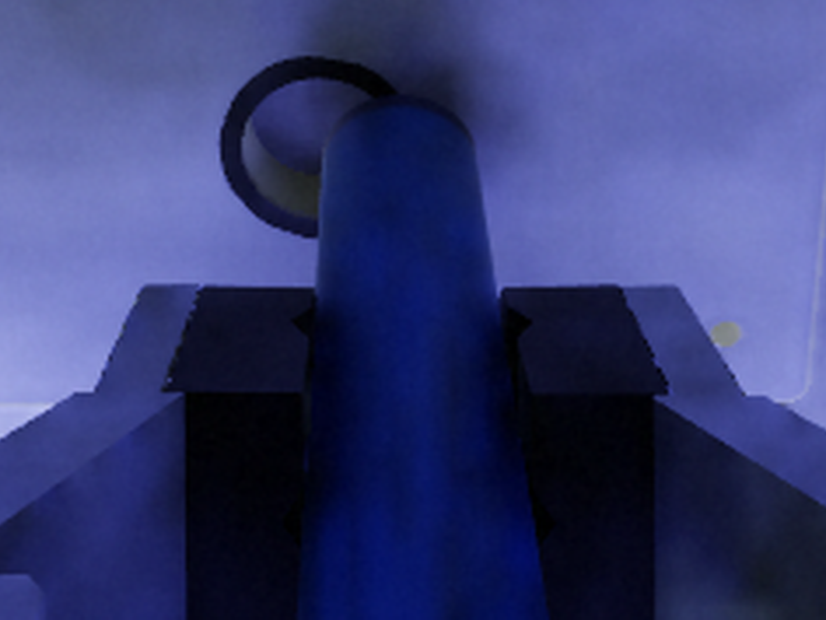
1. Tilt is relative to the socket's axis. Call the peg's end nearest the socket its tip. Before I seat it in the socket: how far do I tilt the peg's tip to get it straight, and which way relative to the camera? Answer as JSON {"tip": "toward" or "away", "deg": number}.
{"tip": "away", "deg": 7}
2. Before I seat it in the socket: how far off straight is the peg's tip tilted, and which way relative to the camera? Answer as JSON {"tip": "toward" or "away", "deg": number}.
{"tip": "toward", "deg": 7}
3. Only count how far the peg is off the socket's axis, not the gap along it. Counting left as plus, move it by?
8.5 mm
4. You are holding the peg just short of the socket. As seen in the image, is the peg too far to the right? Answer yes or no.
Yes
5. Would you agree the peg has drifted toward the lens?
Yes
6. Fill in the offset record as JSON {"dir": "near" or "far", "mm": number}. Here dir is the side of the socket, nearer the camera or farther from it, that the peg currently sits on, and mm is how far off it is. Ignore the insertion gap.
{"dir": "near", "mm": 1.2}
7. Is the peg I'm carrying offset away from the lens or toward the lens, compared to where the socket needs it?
It's offset toward the lens.
